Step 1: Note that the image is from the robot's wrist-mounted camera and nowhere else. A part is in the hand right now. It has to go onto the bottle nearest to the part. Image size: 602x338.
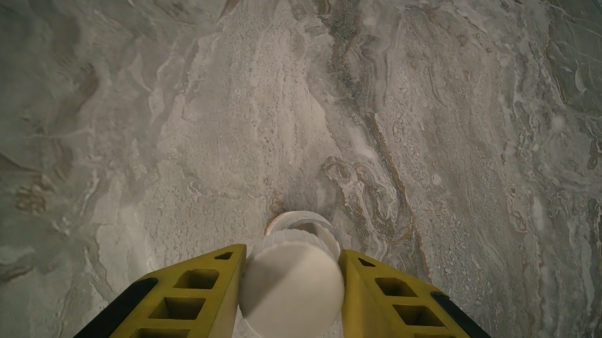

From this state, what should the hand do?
Tilt the part's tail end 3.2° right and 10.9° up in the image, pivoting on its leading end. Shift the part 10.9 mm right and 6.7 mm up in the image. Then slide it straight on.
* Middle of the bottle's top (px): (310, 254)
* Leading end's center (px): (290, 275)
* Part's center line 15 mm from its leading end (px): (292, 293)
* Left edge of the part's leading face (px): (242, 276)
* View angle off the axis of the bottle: 14.4°
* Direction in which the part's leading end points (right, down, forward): [-0.09, -0.01, 1.00]

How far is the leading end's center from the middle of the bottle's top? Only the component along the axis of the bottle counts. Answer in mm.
Can't tell exactly when looking along the axis: probably 0 to 14 mm. A side view would settle it.
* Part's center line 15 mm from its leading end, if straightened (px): (294, 285)
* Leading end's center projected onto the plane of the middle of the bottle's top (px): (288, 269)
